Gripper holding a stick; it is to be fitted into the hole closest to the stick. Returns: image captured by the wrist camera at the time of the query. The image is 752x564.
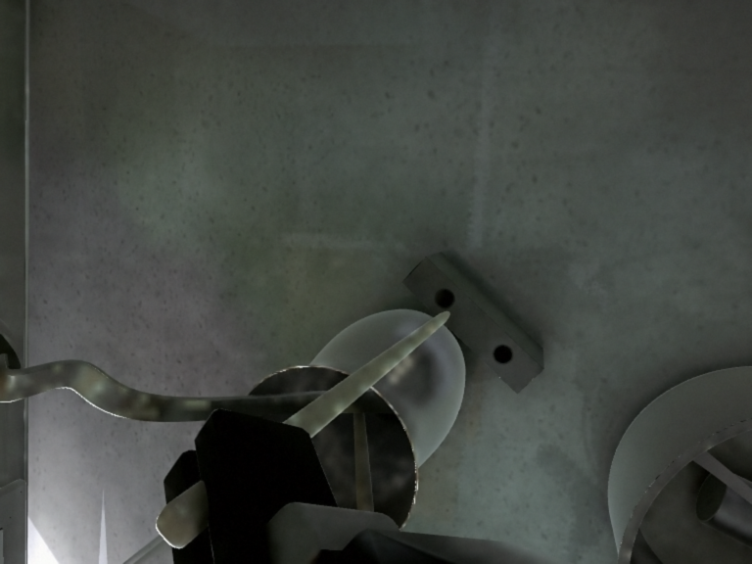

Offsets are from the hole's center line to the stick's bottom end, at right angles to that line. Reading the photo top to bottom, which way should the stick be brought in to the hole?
Toward the top
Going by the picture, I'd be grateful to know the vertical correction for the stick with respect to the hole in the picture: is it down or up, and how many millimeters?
Up, 6.6 mm
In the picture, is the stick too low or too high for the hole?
It's too low in the picture.
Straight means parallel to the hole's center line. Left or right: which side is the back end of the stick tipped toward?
Left
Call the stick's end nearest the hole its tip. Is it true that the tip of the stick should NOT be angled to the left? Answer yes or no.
no
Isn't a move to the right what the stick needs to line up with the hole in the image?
No
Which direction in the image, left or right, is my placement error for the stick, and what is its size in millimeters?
Right, 3.4 mm
